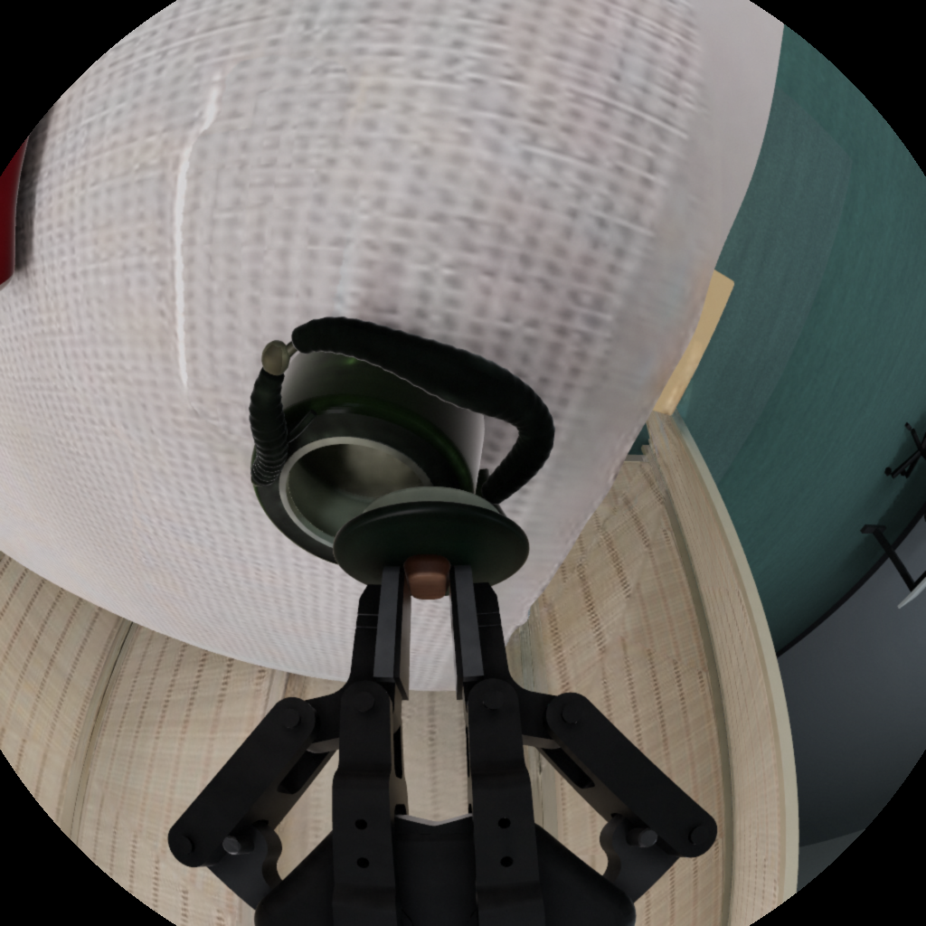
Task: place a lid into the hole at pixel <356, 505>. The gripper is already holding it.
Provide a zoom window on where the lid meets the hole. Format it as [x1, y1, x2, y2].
[190, 300, 620, 730]
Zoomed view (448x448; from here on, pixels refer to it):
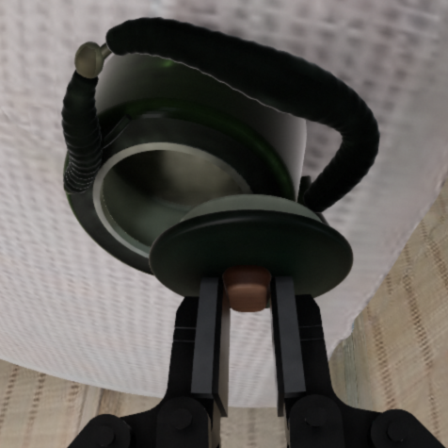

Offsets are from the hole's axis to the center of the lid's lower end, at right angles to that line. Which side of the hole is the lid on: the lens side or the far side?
the lens side

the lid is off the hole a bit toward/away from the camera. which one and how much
toward, 7 mm

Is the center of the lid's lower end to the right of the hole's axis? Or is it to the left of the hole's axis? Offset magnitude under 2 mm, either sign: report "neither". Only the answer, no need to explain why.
right

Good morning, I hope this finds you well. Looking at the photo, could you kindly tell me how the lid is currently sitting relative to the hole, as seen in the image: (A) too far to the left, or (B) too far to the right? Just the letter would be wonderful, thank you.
B

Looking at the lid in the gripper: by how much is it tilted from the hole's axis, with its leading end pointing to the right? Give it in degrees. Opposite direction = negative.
-4

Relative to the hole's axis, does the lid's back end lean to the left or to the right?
right

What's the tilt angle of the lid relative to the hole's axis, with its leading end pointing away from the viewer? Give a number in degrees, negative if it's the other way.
-11
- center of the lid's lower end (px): (250, 236)
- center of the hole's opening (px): (173, 213)
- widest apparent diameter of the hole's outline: 153 px
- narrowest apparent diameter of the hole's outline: 107 px
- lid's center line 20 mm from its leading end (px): (251, 295)
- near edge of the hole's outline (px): (176, 151)
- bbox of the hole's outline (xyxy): [100, 151, 250, 261]
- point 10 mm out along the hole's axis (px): (167, 235)
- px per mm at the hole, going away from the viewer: 2.0
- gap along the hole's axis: 12 mm
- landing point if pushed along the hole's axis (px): (251, 211)
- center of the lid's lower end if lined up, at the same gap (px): (167, 238)
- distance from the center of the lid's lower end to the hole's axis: 28 mm
